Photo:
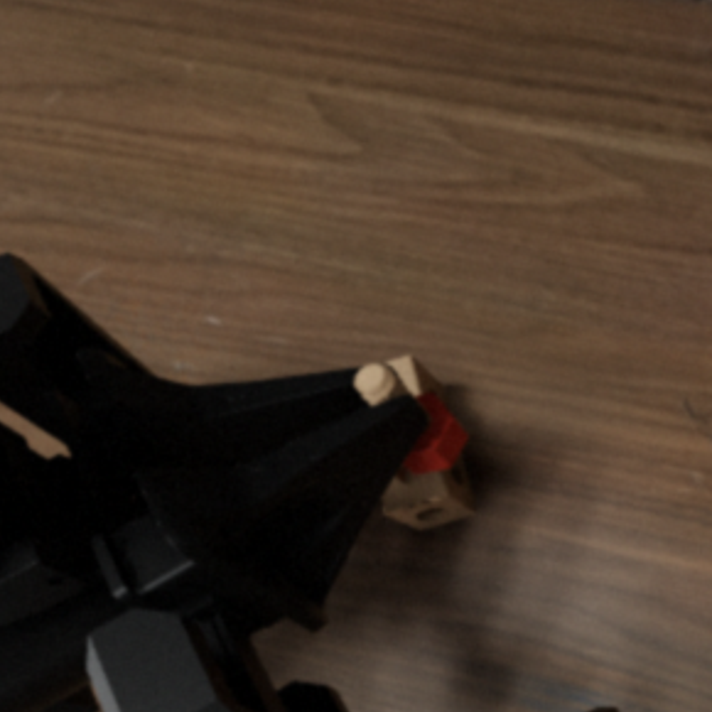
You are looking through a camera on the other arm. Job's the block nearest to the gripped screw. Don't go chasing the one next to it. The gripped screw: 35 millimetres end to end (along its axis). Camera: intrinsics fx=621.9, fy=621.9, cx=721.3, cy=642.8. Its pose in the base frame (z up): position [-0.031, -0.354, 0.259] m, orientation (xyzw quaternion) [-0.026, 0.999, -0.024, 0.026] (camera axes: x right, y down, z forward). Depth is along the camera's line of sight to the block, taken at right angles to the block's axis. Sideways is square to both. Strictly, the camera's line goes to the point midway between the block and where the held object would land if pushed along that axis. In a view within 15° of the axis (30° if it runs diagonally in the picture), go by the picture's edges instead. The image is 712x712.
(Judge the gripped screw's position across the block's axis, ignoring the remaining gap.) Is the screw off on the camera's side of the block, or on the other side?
the camera's side
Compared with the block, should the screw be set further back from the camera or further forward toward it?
Further back
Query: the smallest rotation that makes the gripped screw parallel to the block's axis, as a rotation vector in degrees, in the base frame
[-14, -4, 0]
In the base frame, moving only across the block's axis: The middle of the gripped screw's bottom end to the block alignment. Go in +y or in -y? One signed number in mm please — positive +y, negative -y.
-9
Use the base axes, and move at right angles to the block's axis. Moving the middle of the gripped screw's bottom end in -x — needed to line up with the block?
No
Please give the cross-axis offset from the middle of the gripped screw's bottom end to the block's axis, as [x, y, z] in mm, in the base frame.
[23.5, -9.1, 0.0]
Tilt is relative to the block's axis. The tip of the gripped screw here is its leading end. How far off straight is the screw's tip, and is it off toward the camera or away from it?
11°, toward the camera
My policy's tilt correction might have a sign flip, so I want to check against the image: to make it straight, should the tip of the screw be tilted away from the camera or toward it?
The tip should be tilted away from the camera.
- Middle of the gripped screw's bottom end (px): (433, 444)
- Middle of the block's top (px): (397, 434)
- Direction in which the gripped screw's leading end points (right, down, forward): [0.11, 0.29, 0.95]
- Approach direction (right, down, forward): [0.05, 0.05, 1.00]
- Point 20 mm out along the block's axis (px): (365, 412)
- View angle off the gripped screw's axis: 45°
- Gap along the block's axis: 15 mm
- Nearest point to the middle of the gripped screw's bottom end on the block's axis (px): (373, 417)
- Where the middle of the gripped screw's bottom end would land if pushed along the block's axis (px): (453, 458)
